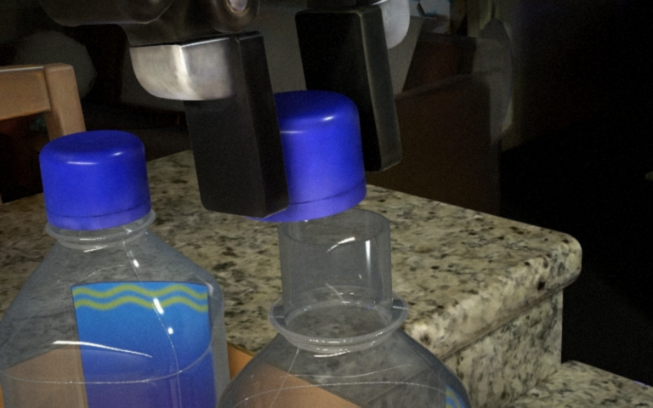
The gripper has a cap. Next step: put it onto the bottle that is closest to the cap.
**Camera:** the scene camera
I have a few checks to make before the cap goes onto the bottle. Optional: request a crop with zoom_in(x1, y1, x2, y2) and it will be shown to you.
zoom_in(110, 0, 460, 350)
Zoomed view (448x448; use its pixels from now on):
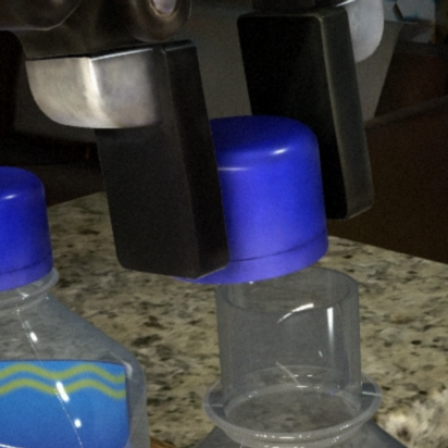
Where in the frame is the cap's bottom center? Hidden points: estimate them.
(242, 254)
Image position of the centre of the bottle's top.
(286, 289)
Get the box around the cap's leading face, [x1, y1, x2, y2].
[157, 227, 328, 285]
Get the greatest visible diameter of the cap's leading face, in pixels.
172
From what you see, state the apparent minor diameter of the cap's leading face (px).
55
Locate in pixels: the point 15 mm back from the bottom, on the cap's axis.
(233, 172)
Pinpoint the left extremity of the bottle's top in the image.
(214, 293)
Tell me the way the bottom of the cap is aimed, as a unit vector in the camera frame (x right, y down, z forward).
[0.09, 0.94, 0.33]
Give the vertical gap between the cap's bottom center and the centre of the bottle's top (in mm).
5.6
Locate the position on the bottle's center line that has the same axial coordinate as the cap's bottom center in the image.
(285, 259)
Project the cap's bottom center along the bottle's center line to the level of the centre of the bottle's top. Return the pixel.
(244, 283)
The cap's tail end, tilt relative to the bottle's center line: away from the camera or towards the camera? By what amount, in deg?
0°
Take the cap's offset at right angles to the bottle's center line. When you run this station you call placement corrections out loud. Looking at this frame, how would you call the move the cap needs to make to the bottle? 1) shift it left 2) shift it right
2
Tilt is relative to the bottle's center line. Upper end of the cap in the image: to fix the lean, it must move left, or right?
right
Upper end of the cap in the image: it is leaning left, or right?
left
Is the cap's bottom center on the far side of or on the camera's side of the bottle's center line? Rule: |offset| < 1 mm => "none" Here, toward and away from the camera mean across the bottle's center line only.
Far side
